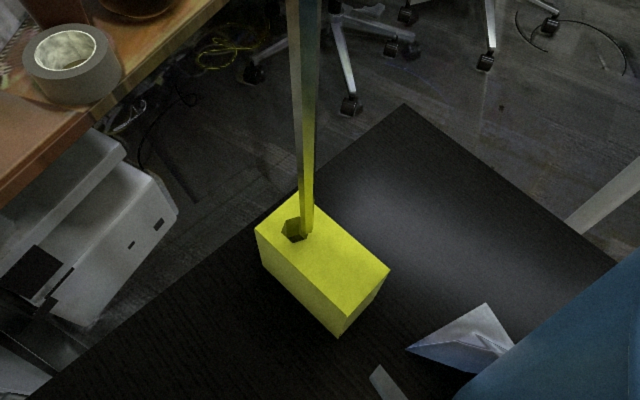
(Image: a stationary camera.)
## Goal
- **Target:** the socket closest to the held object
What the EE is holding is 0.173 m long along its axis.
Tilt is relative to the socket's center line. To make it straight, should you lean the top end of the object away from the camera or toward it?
away

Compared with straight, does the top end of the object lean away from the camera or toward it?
toward

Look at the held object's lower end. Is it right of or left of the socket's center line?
Right

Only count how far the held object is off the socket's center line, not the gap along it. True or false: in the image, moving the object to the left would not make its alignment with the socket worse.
True

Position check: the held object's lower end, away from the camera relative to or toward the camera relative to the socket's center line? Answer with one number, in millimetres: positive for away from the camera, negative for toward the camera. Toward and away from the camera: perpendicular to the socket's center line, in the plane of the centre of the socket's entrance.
0

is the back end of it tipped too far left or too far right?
left

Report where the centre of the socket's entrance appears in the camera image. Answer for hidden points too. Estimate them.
(295, 229)

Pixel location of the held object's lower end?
(307, 228)

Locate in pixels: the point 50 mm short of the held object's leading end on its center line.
(299, 168)

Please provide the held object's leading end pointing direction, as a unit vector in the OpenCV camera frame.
[0.01, 0.37, 0.93]

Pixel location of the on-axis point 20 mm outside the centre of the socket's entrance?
(295, 203)

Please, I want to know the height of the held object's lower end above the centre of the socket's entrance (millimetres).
1 mm

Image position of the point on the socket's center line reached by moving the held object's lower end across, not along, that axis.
(295, 228)

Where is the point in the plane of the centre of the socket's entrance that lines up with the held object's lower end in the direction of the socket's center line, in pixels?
(307, 229)
